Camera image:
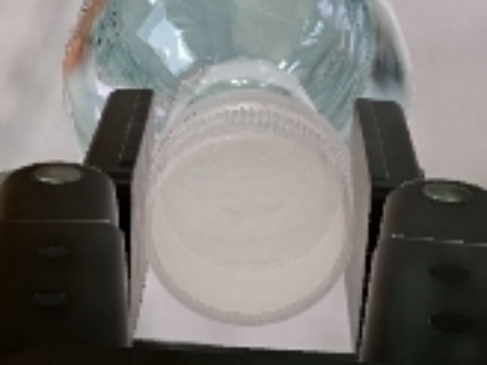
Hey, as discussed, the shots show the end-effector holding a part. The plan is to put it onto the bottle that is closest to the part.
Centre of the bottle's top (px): (244, 161)
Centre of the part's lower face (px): (249, 190)
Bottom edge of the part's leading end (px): (247, 287)
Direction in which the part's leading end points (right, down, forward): [0.11, -0.36, 0.93]
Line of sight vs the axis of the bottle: 13.9°
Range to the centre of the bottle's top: 19.8 cm

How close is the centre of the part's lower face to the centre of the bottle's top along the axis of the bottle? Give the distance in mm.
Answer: Can't tell exactly when looking along the axis: about 7 to 28 mm. A side view would settle it.
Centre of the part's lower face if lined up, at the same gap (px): (247, 190)
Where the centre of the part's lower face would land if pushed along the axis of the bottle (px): (245, 161)

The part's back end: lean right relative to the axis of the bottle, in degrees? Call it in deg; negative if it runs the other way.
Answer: -3.2

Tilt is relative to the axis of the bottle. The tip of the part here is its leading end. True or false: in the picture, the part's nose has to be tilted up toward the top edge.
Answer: False

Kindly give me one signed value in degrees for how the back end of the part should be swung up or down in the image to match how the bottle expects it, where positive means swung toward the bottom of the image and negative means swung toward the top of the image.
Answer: -6.1°
